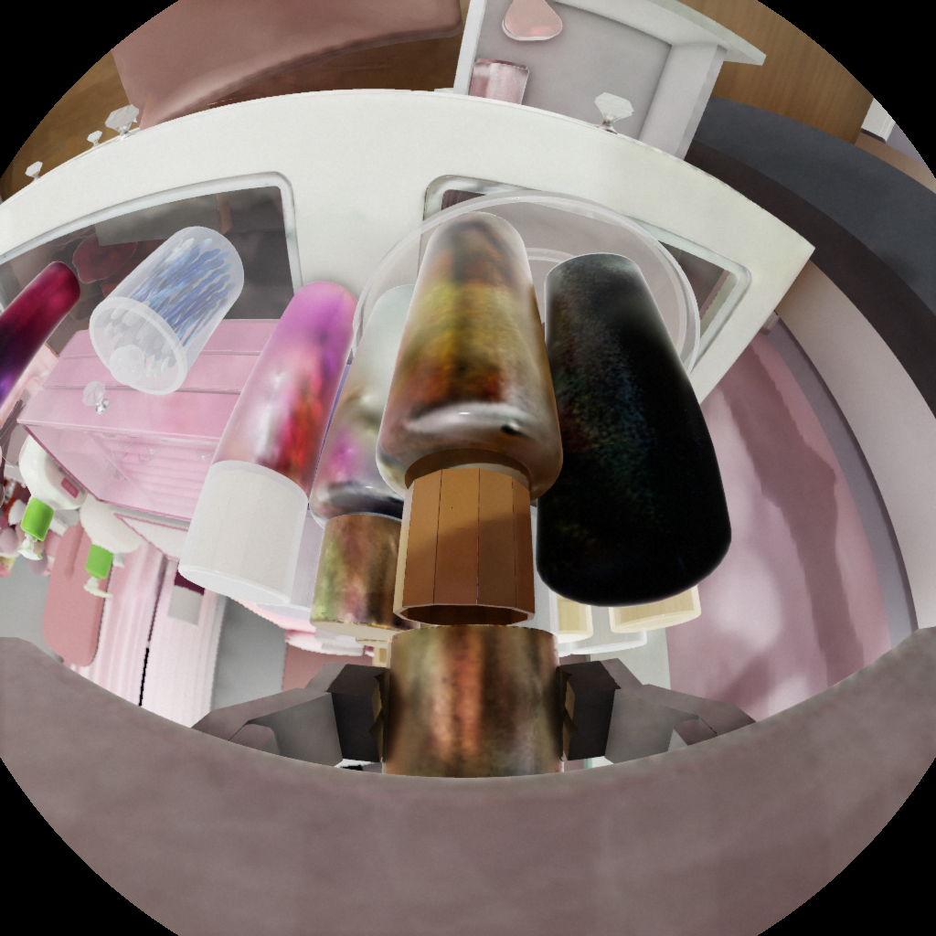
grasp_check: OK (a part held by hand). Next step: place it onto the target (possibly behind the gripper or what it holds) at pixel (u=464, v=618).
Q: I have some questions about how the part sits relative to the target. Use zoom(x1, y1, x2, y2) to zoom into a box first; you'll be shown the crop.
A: zoom(290, 550, 590, 850)
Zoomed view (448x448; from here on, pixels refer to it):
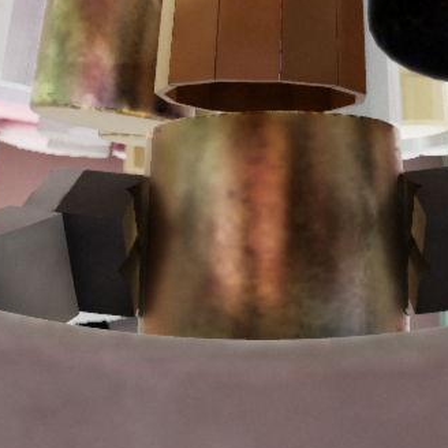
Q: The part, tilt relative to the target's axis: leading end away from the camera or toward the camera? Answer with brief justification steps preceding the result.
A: Leading end at [273, 141]
30 mm back along its center line: [274, 326]
If it were straight, that would be at [270, 323]
The difference has a component of 4.4 px toward the camera
At about 1.35 px/mm, that's 4.4 / 1.35 = 3.3 mm
Its tail end leans asin(3.3 / 30) = 6° that way, so its leading end points away from the camera
=> away
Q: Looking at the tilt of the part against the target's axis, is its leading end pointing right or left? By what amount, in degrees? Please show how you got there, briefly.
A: Leading end at [273, 141]
30 mm back along its center line: [274, 326]
If it were straight, that would be at [270, 323]
The difference has a component of 3.7 px right
At about 6.76 px/mm, that's 3.7 / 6.76 = 0.5 mm
Its tail end leans asin(0.5 / 30) = 1° that way, so its leading end points left
=> left, 1 deg
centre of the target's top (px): [261, 101]
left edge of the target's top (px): [156, 97]
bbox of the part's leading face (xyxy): [146, 110, 399, 162]
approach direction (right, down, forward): [0.02, -0.84, 0.54]
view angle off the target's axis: 80 deg
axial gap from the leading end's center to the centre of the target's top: 6.6 mm
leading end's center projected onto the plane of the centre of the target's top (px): [274, 102]
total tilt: 6 deg
